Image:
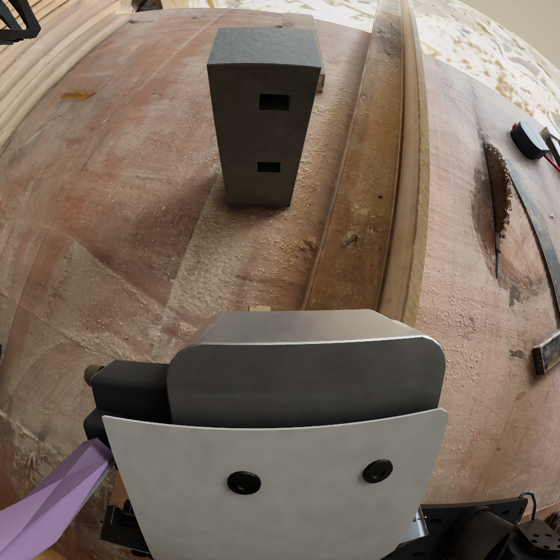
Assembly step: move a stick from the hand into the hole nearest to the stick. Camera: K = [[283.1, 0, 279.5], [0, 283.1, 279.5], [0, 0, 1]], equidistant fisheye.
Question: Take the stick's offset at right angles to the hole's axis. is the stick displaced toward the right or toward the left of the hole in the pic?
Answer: toward the left

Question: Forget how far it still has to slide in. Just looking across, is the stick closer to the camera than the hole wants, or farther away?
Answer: closer

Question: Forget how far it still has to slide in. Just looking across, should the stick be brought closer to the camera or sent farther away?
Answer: farther away
